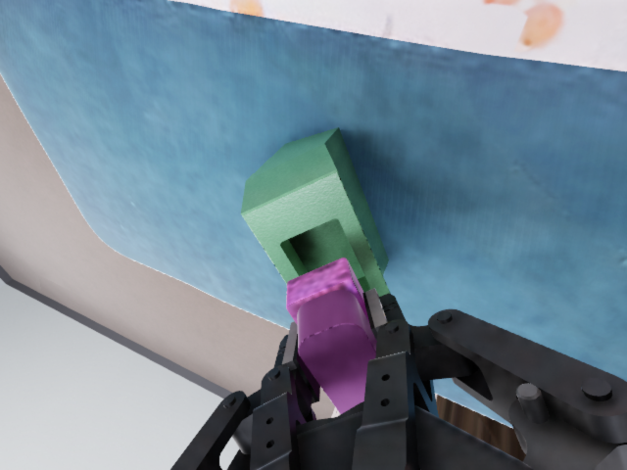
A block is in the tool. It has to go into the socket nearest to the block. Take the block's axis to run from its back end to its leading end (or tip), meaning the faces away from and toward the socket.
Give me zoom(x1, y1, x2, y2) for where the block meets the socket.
zoom(210, 170, 470, 430)
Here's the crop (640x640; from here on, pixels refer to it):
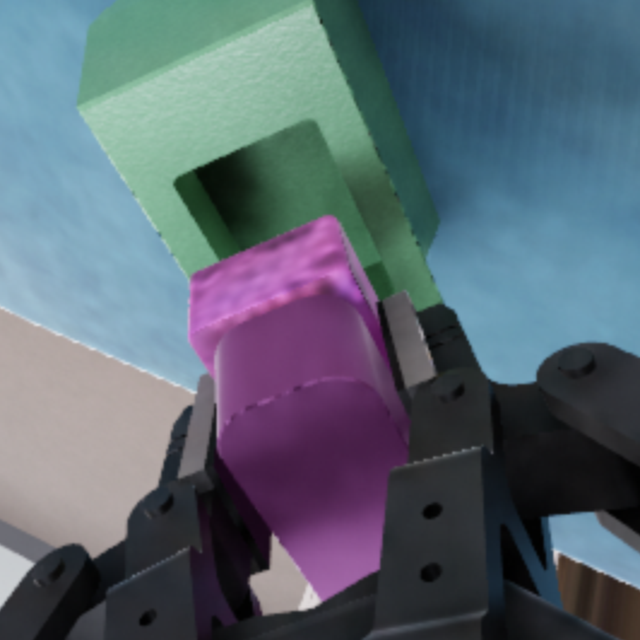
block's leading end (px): (322, 355)
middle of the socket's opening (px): (298, 254)
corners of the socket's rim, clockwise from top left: (169, 179), (313, 115), (409, 318), (285, 368)
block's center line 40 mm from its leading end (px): (351, 509)
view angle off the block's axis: 41°
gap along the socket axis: 0.0275 m
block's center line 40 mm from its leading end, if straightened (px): (363, 520)
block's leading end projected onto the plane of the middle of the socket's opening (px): (302, 274)

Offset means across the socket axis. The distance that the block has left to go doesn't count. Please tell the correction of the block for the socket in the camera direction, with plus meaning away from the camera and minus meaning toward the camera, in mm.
-6.3 mm

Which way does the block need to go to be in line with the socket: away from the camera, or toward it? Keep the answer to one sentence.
It needs to go toward the camera.

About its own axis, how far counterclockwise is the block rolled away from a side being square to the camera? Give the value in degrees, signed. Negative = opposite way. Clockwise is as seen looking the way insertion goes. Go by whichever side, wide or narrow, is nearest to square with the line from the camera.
15

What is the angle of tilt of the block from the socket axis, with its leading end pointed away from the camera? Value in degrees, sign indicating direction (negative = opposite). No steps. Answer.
5

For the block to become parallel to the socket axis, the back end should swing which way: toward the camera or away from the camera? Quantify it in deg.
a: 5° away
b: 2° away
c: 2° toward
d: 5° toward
a
